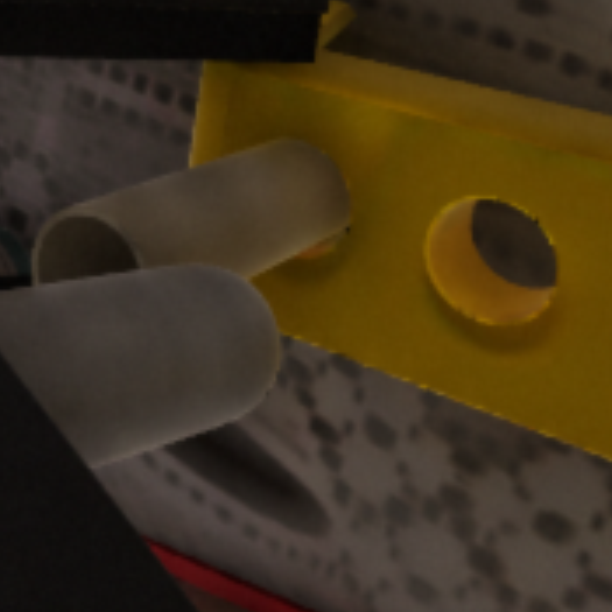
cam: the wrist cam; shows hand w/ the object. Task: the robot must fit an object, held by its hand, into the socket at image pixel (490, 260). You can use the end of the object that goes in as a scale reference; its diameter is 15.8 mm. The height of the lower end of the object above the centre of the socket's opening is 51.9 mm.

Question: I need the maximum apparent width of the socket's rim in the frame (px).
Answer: 135 px

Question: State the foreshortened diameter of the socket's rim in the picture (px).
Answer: 113 px

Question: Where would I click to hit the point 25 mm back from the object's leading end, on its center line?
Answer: (72, 373)

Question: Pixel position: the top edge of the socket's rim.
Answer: (491, 199)

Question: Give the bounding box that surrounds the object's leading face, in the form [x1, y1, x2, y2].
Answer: [182, 270, 289, 400]

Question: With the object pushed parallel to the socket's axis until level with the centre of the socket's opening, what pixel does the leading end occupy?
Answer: (410, 233)

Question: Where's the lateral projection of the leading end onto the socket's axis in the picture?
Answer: (330, 375)

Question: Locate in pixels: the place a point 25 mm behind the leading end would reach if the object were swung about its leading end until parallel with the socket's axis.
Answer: (104, 409)

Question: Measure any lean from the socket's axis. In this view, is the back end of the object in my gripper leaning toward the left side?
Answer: Yes

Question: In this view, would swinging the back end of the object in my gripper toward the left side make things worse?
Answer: Yes

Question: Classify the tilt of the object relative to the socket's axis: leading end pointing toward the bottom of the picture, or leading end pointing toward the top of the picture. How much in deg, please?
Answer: Down, 5°

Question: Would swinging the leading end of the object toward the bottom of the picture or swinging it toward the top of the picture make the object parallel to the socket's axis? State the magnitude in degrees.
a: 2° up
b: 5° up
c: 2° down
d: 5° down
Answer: b

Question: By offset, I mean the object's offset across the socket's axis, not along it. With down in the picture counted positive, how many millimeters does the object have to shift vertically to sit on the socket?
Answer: 1.8 mm

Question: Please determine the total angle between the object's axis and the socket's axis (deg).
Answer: 10°
